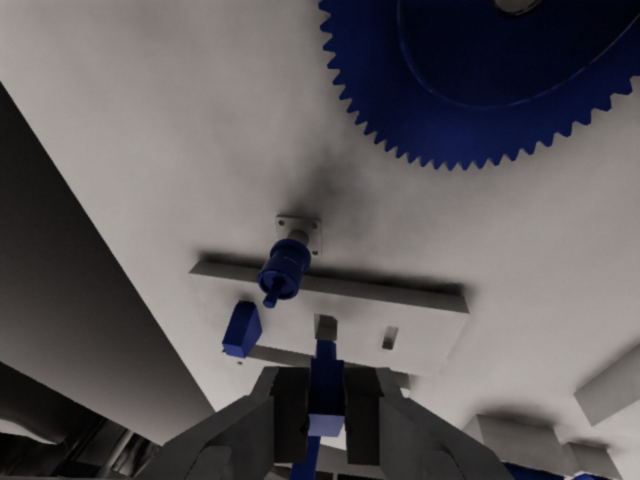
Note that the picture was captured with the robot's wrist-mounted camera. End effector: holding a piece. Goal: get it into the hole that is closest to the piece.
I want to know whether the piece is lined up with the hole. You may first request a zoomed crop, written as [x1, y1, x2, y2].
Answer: [230, 260, 410, 440]
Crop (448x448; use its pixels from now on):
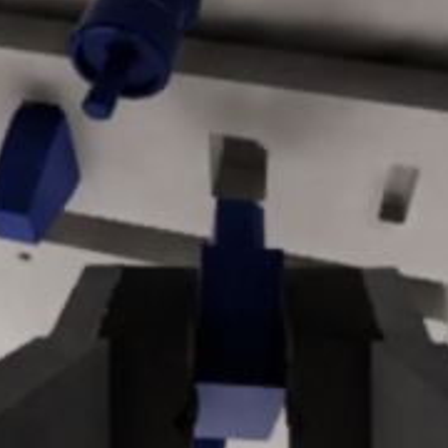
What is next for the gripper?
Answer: Tilt the piece's back end 10° to the left, pivoting on its leading end. Twist it 6° anticlockwise, as seen from its back end. Shift the piece 1.6 mm to the left and 4.5 mm away from the viewer. Then slide it straight in.
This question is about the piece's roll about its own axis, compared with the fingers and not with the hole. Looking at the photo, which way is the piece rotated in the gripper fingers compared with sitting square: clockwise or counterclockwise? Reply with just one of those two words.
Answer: clockwise
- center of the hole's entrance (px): [238, 171]
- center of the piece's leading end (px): [236, 227]
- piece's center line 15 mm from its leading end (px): [235, 327]
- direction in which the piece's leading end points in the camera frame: [0.02, -0.60, 0.80]
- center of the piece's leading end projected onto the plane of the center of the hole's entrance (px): [249, 159]
